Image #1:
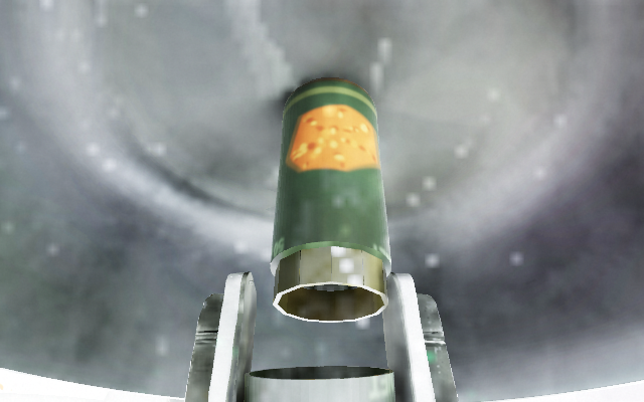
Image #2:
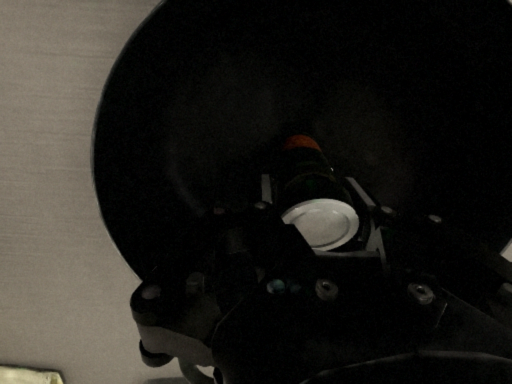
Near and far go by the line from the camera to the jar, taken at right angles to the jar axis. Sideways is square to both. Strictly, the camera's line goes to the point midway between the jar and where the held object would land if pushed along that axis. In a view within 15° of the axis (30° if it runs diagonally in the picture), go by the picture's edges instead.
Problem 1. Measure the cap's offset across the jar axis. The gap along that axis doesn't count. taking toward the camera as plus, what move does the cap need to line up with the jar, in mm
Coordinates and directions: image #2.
-6.9 mm
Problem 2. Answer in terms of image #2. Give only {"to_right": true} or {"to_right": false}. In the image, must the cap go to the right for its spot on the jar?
{"to_right": true}
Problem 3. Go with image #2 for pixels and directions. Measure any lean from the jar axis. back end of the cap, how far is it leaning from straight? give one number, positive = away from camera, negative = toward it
+15°
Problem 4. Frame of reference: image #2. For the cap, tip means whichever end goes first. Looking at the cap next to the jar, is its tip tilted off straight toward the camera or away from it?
Its tip is tilted off toward the camera.
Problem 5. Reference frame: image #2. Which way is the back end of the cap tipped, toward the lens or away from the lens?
Away from the lens
